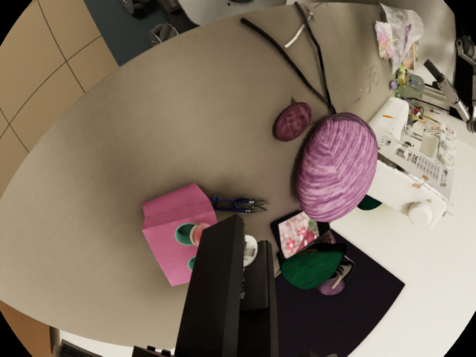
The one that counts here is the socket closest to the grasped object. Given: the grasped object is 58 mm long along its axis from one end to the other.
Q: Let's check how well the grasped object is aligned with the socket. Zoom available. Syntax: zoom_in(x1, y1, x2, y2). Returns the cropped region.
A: zoom_in(160, 170, 280, 290)
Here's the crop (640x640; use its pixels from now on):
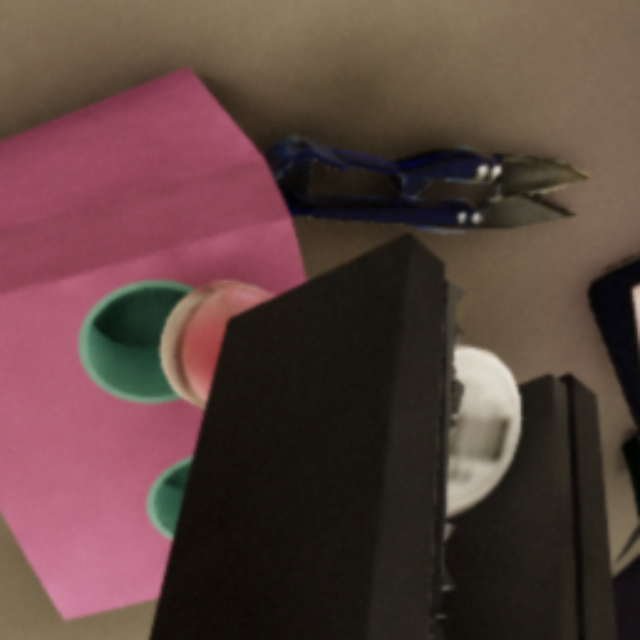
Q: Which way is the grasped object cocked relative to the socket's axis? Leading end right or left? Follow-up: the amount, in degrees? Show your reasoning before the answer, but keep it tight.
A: Leading end at (219, 343)
50 mm back along its center line: (417, 421)
If it were straight, that would be at (285, 566)
The difference has a component of 160.7 px right
At about 8.42 px/mm, that's 160.7 / 8.42 = 19.1 mm
Its rear end leans asin(19.1 / 50) = 22° that way, so its leading end points left
So: 22° left
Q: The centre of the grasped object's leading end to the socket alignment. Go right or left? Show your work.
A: Leading end at (219, 343), socket at (154, 344)
Gap along the axis ≈ 10.5 mm
Pushed straight in, it lands at (210, 309)
Its miss has a component of 62.6 px right
Scale that way ≈ 5.89 px/mm
Offset = 62.6 / 5.89 = 10.6 mm
So: left
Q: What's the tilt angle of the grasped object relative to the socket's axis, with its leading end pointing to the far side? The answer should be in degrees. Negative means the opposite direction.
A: 16
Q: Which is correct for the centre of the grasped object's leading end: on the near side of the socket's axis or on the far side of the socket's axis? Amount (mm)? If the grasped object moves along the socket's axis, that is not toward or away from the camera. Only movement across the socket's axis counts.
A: 4.7 mm to the near side
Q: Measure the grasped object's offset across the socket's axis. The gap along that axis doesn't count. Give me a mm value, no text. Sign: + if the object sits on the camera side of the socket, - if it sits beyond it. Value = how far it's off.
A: 4.7
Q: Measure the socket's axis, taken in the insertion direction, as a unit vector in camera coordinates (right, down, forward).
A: [-0.31, -0.28, 0.91]
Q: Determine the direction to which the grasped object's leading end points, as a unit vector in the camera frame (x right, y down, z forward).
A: [-0.62, 0.06, 0.78]
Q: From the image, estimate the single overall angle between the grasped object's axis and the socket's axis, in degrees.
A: 28
